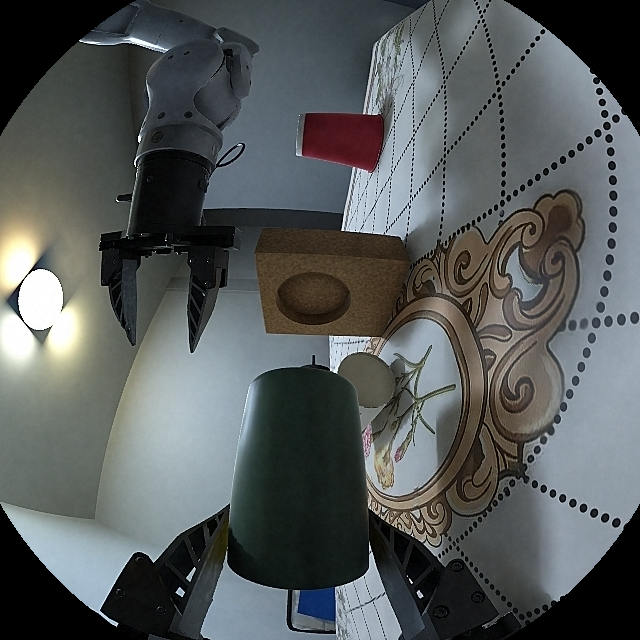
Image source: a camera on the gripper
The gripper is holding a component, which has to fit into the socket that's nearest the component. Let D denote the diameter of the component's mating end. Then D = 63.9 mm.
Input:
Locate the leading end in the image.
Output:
x=303, y=384
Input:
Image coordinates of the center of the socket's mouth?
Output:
x=313, y=301
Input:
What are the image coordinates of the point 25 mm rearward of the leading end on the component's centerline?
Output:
x=301, y=425
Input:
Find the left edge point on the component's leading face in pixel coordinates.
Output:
x=257, y=381
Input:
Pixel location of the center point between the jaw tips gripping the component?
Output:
x=298, y=516
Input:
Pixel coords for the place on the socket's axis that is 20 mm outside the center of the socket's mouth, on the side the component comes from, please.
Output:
x=312, y=319
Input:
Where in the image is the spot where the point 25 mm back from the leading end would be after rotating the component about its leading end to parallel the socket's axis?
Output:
x=302, y=424
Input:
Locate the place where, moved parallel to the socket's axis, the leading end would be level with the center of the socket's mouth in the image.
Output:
x=306, y=285
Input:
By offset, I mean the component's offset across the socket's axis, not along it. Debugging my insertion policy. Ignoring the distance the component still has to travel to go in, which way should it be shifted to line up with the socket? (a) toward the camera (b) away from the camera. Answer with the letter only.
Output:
b
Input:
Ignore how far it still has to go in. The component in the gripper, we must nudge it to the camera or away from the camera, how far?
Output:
Away from the camera, 18.4 mm.
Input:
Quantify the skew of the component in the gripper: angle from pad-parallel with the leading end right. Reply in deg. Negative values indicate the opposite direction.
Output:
1
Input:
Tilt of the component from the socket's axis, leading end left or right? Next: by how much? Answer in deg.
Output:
1 degree right
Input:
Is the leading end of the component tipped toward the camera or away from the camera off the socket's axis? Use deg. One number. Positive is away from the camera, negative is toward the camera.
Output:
-5
